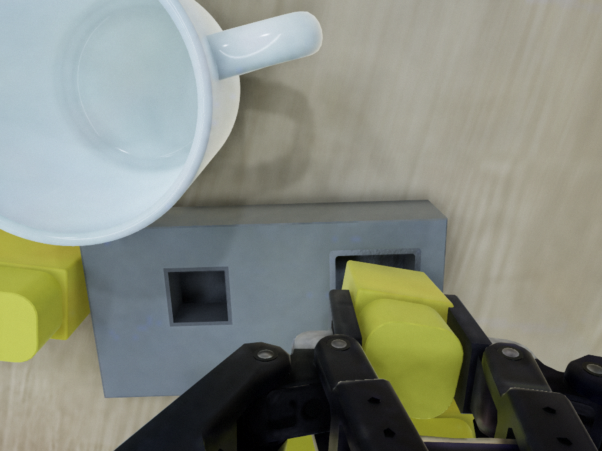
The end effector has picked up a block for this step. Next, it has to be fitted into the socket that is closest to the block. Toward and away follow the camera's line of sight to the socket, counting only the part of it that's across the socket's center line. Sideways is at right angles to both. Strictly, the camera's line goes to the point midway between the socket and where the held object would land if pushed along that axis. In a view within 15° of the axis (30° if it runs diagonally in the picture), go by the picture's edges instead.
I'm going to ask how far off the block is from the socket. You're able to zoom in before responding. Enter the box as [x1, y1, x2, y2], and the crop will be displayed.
[230, 140, 530, 440]
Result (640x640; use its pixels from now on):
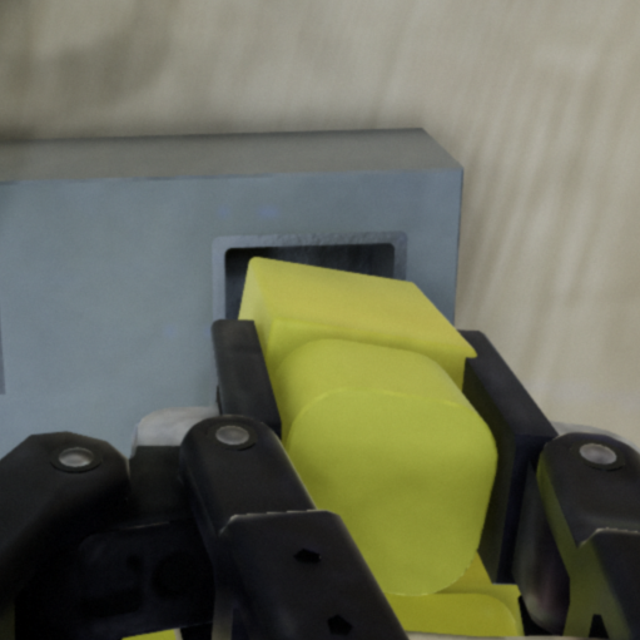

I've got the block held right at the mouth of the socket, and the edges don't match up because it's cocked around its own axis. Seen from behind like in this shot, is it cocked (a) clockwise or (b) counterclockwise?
a

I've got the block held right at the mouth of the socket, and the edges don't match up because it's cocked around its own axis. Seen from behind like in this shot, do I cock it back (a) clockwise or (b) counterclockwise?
b

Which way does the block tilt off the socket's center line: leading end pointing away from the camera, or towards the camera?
away

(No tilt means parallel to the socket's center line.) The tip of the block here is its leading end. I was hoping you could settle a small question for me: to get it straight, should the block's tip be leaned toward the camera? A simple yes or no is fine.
Yes

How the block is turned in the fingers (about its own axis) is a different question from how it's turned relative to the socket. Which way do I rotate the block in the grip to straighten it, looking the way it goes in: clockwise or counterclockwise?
counterclockwise

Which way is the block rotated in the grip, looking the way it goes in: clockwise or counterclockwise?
clockwise

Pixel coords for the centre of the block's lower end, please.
(317, 350)

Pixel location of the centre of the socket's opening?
(308, 324)

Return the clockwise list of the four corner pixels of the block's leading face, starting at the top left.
(250, 255), (417, 282), (382, 442), (219, 415)

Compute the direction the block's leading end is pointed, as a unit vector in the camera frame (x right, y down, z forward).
[0.00, -0.17, 0.99]

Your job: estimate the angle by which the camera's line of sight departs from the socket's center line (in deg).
26 degrees

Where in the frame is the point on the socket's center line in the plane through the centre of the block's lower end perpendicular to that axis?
(317, 347)

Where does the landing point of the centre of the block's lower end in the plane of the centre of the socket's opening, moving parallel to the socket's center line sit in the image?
(308, 326)
